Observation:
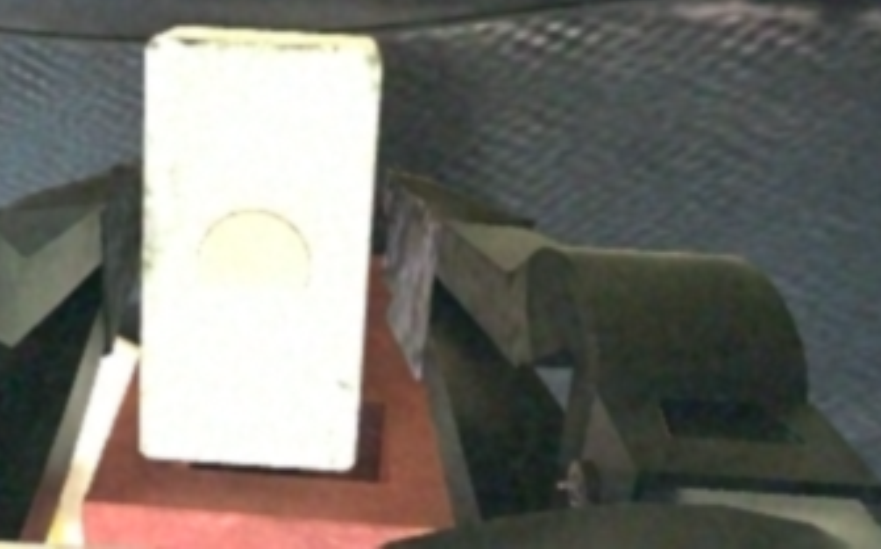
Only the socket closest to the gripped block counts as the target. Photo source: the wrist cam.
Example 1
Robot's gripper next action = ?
Swing the gripped block's tail end 8° nearer to the camera, pivoting on its leading end. Move the gripped block 6 mm to the right and 5 mm further from the camera. Then guide it straight in.
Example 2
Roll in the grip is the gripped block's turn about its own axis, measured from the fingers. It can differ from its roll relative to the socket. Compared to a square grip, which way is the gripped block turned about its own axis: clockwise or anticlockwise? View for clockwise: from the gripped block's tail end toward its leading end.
Clockwise
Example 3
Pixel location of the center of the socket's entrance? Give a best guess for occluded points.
(283, 433)
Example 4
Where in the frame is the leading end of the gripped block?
(251, 433)
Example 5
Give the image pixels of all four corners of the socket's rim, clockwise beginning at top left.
(190, 388), (385, 403), (391, 484), (169, 466)
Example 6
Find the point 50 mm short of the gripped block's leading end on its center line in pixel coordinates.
(259, 158)
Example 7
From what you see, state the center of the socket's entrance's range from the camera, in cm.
17.6 cm
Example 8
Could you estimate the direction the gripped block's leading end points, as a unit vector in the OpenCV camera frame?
[-0.03, 0.98, 0.19]
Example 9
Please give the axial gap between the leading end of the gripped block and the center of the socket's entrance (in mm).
3 mm
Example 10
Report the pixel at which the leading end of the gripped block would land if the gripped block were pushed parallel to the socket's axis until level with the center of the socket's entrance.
(251, 449)
